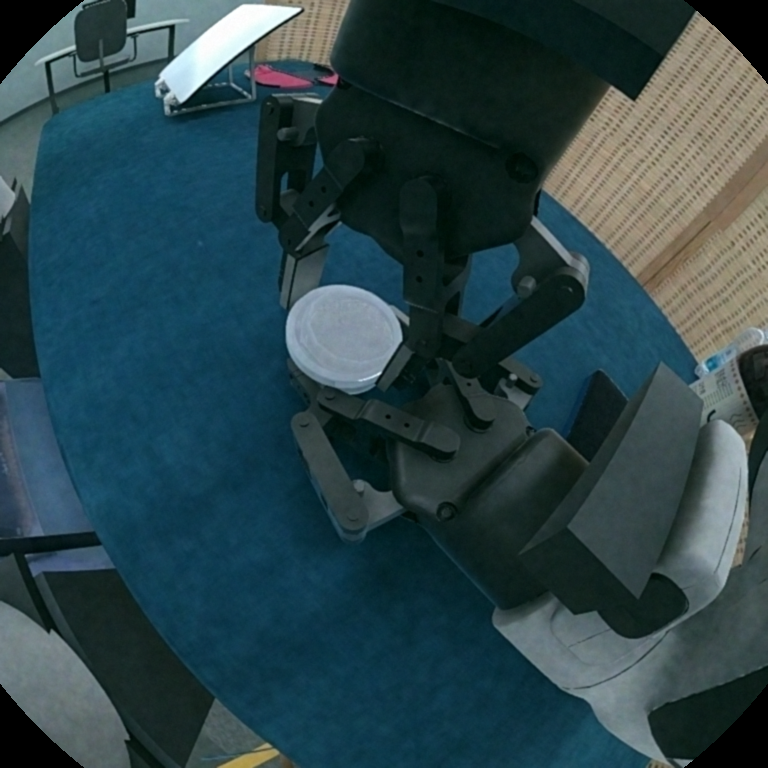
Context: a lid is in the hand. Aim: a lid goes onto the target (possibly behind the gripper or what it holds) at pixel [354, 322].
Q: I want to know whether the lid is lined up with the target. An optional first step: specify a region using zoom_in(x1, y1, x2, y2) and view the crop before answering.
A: zoom_in(200, 230, 440, 470)
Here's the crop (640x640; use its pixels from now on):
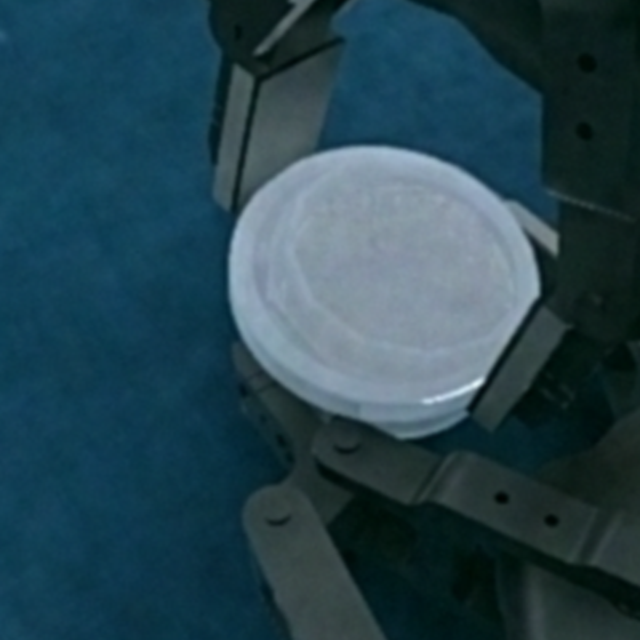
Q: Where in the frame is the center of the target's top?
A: (413, 246)
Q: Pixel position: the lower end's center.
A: (382, 283)
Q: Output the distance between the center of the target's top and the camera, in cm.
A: 18.9 cm
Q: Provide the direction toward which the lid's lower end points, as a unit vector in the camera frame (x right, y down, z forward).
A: [-0.26, 0.42, 0.87]
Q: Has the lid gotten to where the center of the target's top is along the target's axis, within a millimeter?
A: No
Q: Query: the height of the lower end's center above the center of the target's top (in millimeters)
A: 3.8 mm
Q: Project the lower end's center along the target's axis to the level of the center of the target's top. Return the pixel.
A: (379, 293)
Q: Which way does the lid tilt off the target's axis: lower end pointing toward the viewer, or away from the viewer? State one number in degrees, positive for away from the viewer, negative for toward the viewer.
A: 1
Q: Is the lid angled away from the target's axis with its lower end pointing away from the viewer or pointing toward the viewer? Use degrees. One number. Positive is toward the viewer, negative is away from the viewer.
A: -1
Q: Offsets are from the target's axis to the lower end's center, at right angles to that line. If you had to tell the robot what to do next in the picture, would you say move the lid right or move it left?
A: I'd say move it right.
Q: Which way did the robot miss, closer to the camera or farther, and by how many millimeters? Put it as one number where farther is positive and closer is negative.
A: -14.1 mm
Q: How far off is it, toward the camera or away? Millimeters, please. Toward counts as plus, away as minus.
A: +14.1 mm
